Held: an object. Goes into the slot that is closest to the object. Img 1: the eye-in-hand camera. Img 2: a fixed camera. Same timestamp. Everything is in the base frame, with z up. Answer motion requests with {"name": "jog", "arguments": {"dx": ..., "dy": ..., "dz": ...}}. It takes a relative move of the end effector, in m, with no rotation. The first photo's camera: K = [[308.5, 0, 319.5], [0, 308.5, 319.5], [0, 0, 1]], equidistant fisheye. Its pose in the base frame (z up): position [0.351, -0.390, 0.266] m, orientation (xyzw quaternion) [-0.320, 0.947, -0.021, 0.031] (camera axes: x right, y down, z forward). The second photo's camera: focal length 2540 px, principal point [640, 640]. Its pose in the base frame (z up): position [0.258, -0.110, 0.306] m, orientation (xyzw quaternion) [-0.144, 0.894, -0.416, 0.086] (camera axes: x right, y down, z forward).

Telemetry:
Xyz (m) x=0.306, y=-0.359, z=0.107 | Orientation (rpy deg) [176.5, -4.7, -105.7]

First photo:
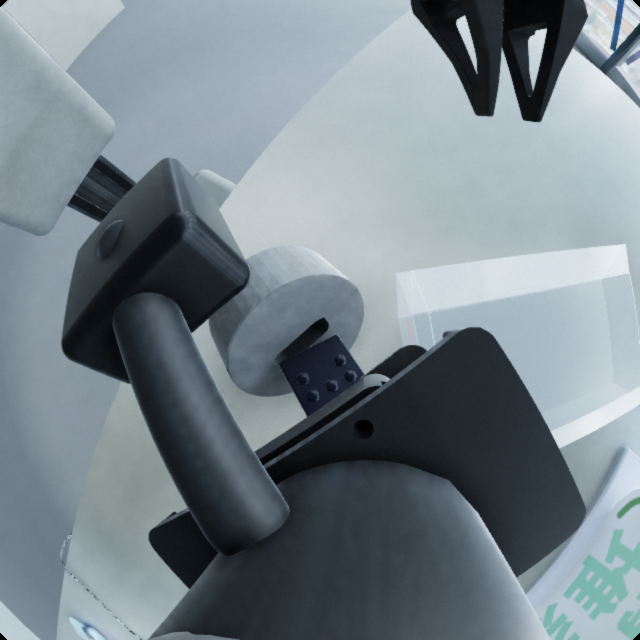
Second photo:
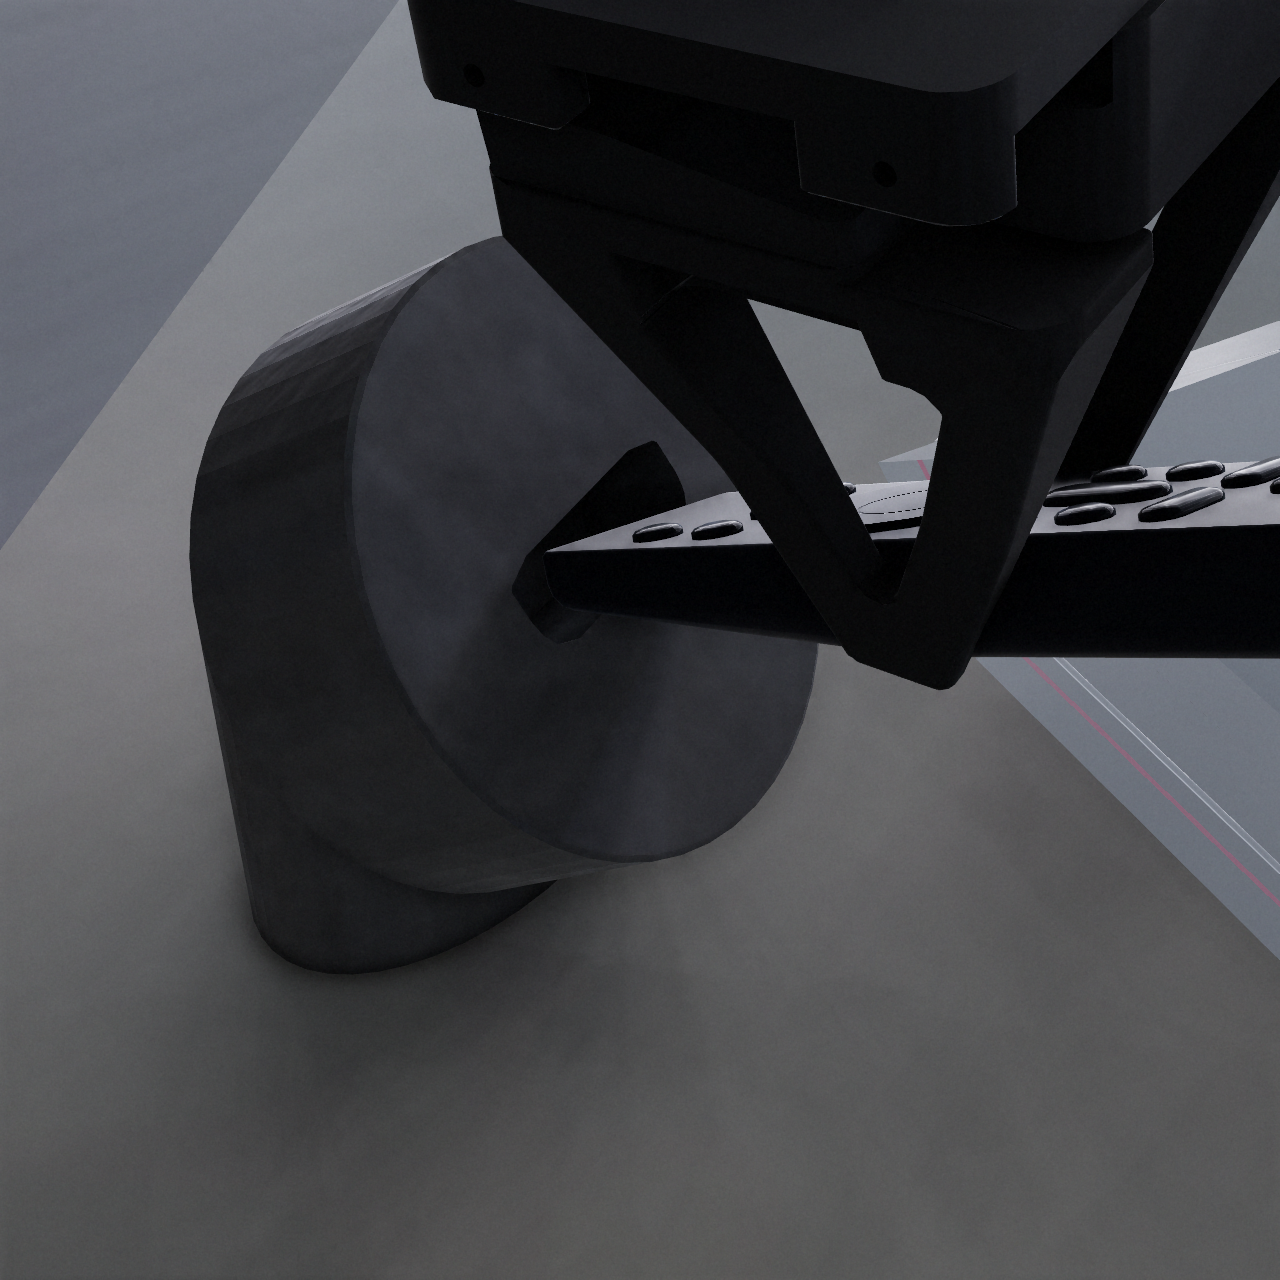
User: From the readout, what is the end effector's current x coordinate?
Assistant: 0.306
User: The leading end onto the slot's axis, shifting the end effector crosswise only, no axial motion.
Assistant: {"name": "jog", "arguments": {"dx": 0.002, "dy": 0.000, "dz": 0.003}}
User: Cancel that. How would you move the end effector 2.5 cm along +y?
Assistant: {"name": "jog", "arguments": {"dx": 0.000, "dy": 0.025, "dz": 0.000}}
